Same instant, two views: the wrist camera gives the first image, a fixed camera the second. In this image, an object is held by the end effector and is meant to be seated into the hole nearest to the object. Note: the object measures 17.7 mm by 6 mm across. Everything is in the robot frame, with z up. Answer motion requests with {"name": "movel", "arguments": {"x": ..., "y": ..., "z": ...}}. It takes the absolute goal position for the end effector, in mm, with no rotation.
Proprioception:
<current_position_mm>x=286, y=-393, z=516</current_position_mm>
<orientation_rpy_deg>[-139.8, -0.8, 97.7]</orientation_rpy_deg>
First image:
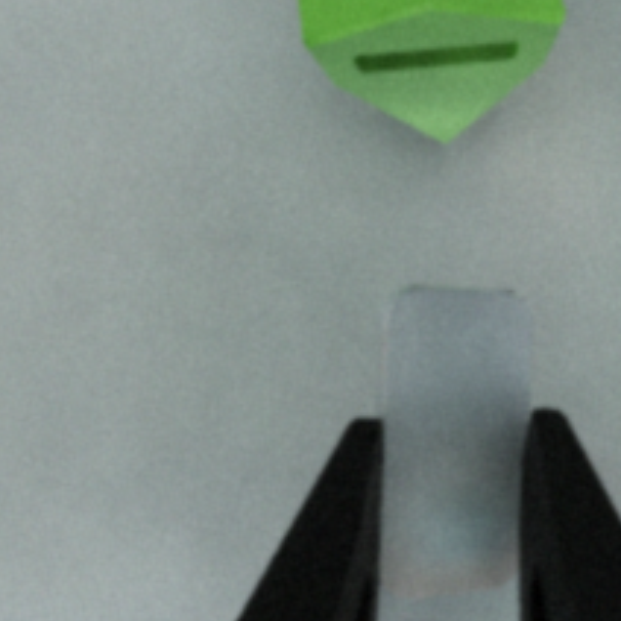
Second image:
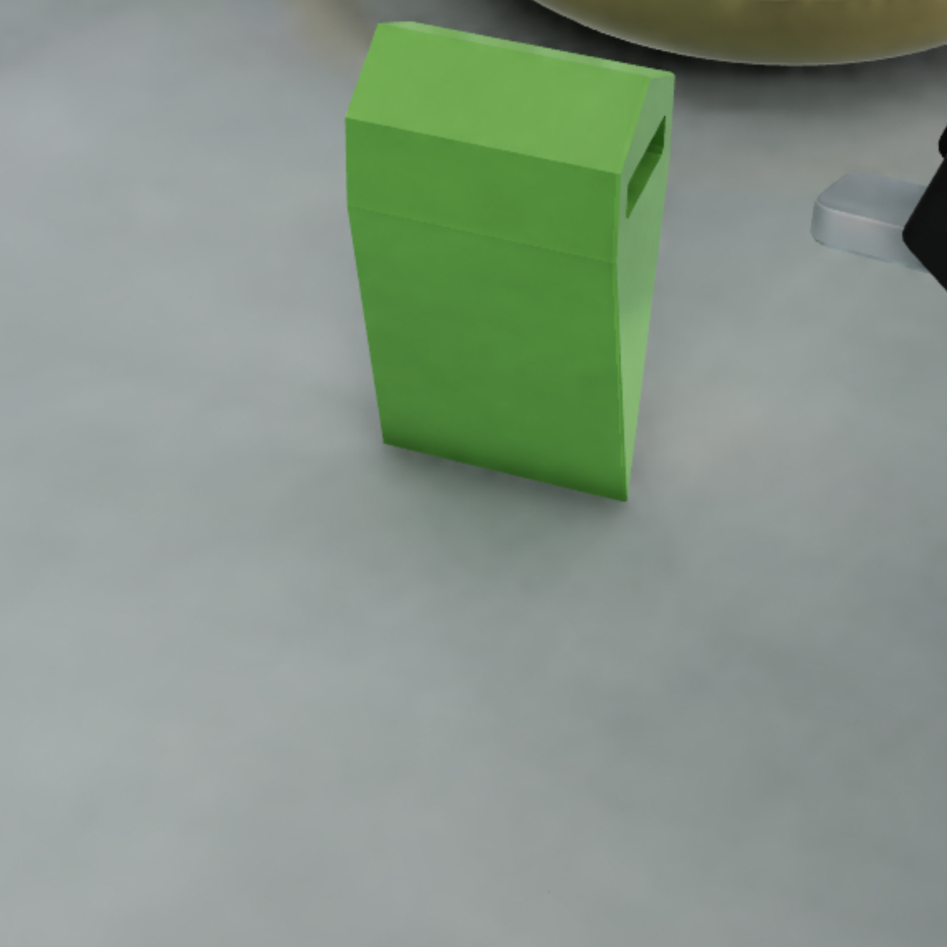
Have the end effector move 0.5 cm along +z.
{"name": "movel", "arguments": {"x": 286, "y": -393, "z": 521}}
